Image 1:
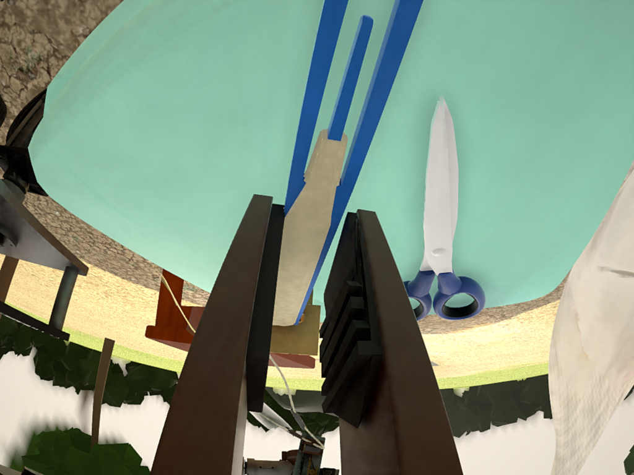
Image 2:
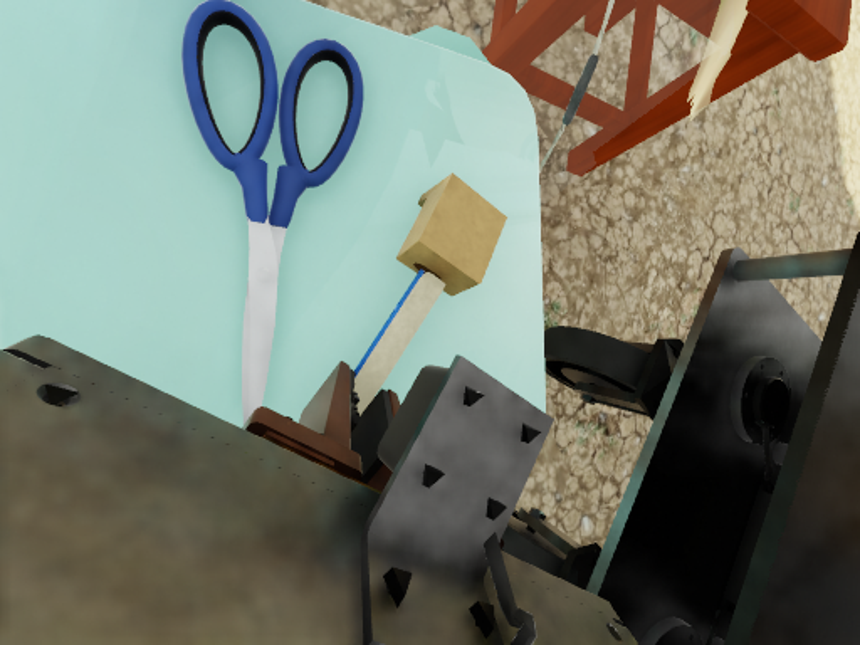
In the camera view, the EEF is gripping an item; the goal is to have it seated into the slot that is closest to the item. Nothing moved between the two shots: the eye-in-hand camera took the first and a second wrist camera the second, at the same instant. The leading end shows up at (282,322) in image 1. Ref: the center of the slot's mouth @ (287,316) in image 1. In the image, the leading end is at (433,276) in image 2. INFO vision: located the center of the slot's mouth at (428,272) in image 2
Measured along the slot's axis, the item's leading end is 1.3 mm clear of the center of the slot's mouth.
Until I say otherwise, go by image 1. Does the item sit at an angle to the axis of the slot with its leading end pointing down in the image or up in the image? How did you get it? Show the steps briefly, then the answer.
Leading end at (282,322)
50 mm back along its center line: (296,267)
If it were straight, that would be at (284,321)
The difference has a component of 55.3 px up in the image
At about 3.7 px/mm, that's 55.3 / 3.7 = 14.9 mm
Its back end leans asin(14.9 / 50) = 17° that way, so its leading end points down in the image
Answer: down

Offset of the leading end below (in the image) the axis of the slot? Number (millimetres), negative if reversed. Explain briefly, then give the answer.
Leading end at (282,322), slot at (287,316)
Gap along the axis ≈ 1.3 mm
Pushed straight in, it lands at (282,322)
Its miss has a component of 5.8 px down in the image
Scale that way ≈ 2.31 px/mm
Offset = 5.8 / 2.31 = 2.5 mm
Answer: +2.5

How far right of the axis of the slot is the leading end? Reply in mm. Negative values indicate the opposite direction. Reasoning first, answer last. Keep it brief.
Leading end at (282,322), slot at (287,316)
Gap along the axis ≈ 1.3 mm
Pushed straight in, it lands at (282,322)
Its miss has a component of 5.4 px left
Scale that way ≈ 2.34 px/mm
Offset = 5.4 / 2.34 = 2.3 mm
Answer: -2.3
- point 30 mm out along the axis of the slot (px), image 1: (290,314)
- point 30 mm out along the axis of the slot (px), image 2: (400,332)
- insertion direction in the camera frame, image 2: [0.37, -0.85, 0.38]
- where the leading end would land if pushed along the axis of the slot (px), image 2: (435,273)
